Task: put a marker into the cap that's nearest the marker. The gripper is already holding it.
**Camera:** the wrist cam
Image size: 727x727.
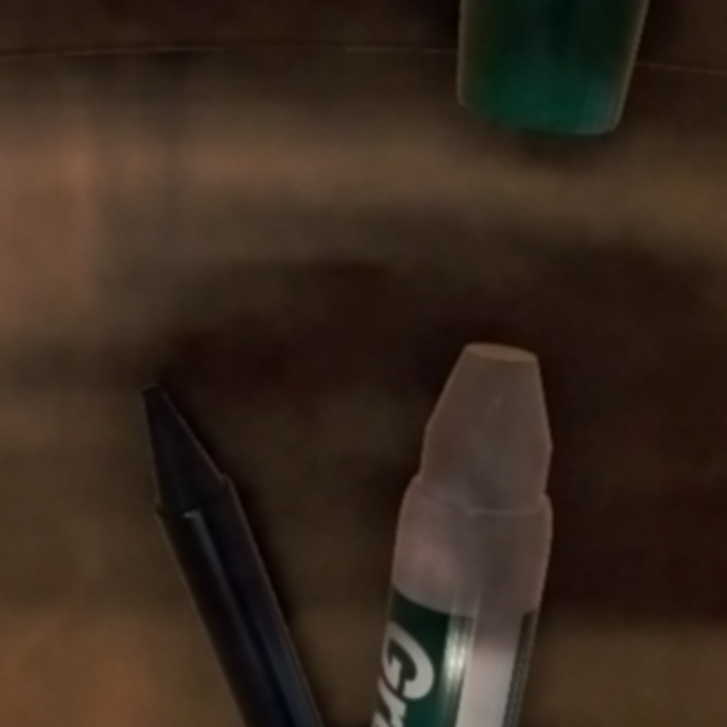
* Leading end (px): (500, 352)
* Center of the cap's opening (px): (537, 111)
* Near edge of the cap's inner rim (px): (535, 127)
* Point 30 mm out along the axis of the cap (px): (496, 372)
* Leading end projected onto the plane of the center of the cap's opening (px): (539, 105)
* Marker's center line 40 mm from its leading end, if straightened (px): (451, 635)
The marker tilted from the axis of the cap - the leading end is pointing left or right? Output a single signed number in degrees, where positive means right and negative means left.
-1
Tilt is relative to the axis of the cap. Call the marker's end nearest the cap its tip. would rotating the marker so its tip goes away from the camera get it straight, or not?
no
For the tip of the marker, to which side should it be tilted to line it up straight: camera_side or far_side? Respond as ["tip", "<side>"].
["tip", "camera_side"]
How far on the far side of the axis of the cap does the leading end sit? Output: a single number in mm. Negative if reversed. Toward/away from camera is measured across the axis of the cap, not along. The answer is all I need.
+3
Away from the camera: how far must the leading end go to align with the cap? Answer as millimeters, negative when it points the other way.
-3
